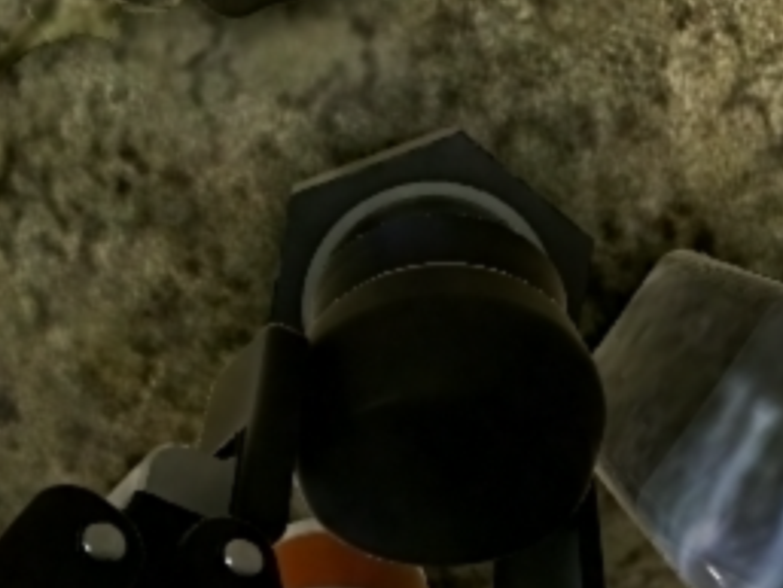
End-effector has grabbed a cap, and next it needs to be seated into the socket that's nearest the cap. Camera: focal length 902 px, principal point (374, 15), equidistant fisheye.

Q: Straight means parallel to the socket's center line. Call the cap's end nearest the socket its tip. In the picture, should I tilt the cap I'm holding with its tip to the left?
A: Yes
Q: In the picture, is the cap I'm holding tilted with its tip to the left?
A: No
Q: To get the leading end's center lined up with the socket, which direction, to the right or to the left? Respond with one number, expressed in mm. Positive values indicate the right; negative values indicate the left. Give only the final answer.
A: 2
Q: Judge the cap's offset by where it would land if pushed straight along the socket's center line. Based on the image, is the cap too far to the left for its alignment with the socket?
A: Yes
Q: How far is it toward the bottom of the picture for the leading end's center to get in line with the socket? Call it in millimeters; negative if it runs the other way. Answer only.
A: 4
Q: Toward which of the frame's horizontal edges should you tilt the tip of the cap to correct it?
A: Toward the bottom edge
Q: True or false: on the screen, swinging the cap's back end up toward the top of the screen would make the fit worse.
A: False
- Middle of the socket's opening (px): (431, 308)
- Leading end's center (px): (438, 318)
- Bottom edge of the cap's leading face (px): (435, 408)
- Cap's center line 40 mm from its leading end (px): (445, 481)
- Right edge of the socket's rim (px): (543, 303)
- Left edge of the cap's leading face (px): (310, 314)
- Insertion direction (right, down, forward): [-0.06, 0.10, 0.99]
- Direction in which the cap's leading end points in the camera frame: [0.03, -0.34, 0.94]
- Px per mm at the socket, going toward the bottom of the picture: 4.5
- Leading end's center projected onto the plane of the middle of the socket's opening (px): (423, 292)
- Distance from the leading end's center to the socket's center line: 4 mm
